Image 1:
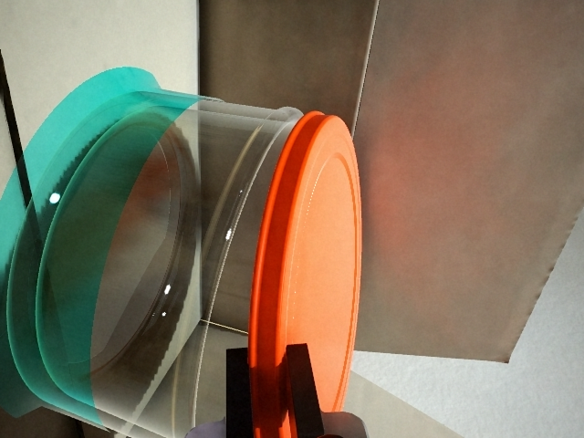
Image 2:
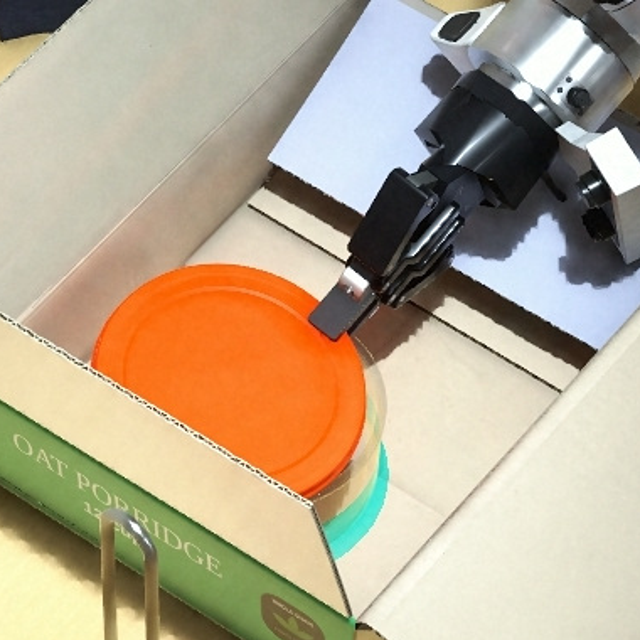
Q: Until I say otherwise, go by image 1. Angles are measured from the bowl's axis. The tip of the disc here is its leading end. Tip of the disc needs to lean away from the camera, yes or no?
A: No
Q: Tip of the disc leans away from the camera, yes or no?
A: Yes
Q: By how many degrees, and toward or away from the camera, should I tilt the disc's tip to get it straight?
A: 9 degrees, toward the camera.
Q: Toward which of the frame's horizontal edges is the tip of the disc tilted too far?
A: Toward the bottom edge
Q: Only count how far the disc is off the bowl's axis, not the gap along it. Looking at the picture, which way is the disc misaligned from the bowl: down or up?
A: Up
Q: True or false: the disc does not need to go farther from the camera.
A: True
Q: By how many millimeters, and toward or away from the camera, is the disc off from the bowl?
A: 17.3 mm away from the camera.
